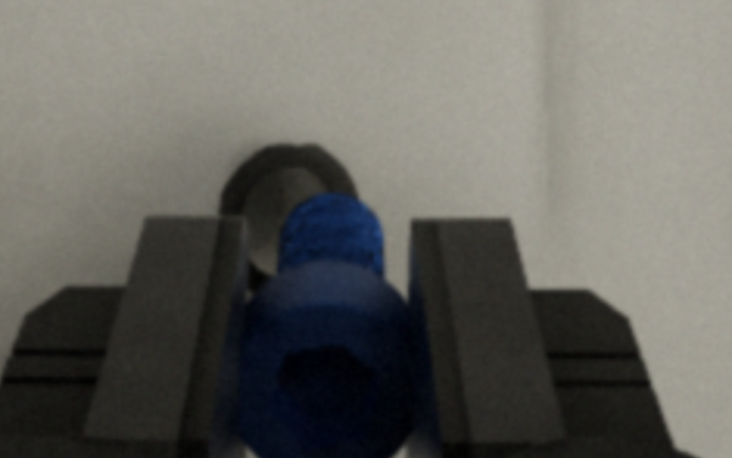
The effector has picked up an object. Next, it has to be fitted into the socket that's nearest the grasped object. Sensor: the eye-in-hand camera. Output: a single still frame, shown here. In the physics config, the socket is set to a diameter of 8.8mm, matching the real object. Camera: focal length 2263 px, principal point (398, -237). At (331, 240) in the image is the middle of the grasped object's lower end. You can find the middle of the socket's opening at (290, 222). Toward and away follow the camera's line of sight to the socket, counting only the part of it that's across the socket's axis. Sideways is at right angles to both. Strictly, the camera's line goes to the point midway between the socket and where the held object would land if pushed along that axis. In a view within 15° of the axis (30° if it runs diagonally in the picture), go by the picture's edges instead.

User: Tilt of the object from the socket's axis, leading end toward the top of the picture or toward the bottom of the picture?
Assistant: up

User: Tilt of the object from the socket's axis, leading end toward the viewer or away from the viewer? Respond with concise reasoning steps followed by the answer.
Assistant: Leading end at (331, 240)
20 mm back along its center line: (330, 342)
If it were straight, that would be at (462, 283)
The difference has a component of 89.4 px toward the viewer
At about 12.37 px/mm, that's 89.4 / 12.37 = 7.2 mm
Its back end leans asin(7.2 / 20) = 21° that way, so its leading end points away from the viewer
=> away

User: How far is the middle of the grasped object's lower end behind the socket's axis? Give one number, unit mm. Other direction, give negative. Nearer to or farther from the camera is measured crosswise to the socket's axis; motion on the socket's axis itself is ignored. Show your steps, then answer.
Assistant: Leading end at (331, 240), socket at (290, 222)
Gap along the axis ≈ 6.4 mm
Pushed straight in, it lands at (294, 227)
Its miss has a component of 6.2 px away from the viewer
Scale that way ≈ 11.04 px/mm
Offset = 6.2 / 11.04 = 0.6 mm
=> 0.6
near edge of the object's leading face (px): (284, 217)
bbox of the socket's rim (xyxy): [240, 167, 338, 277]
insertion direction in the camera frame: [-0.49, 0.03, 0.87]
